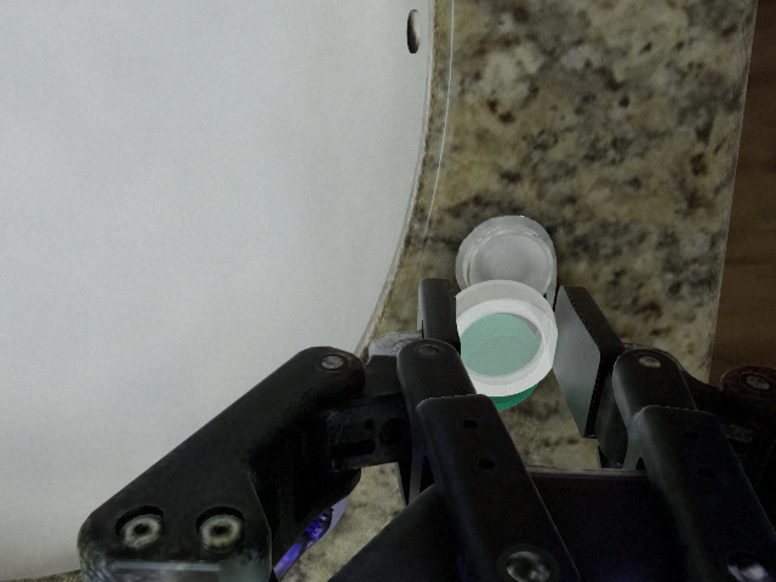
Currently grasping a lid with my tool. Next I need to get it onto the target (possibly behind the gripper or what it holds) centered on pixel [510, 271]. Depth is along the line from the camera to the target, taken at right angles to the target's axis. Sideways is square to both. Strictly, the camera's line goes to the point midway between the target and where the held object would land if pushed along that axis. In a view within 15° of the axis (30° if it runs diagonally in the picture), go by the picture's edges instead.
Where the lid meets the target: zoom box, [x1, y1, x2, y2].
[290, 160, 590, 460]
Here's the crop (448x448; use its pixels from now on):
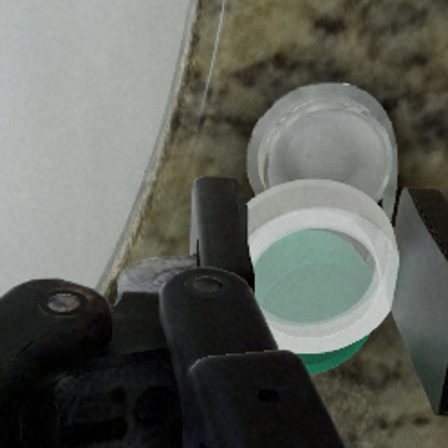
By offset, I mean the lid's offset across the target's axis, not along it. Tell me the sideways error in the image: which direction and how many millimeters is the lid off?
Left, 12.5 mm
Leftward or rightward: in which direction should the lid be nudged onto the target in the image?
Rightward
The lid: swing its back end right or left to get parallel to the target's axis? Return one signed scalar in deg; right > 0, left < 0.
7
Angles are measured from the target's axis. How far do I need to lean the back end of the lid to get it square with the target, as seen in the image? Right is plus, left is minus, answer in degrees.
7°
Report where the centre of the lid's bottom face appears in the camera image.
(306, 257)
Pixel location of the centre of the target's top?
(328, 166)
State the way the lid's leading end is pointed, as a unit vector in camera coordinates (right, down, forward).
[0.01, -0.46, 0.89]
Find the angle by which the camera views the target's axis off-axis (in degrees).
26
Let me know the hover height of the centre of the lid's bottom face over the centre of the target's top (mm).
28.7
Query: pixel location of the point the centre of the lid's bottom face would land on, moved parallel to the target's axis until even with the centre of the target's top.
(274, 196)
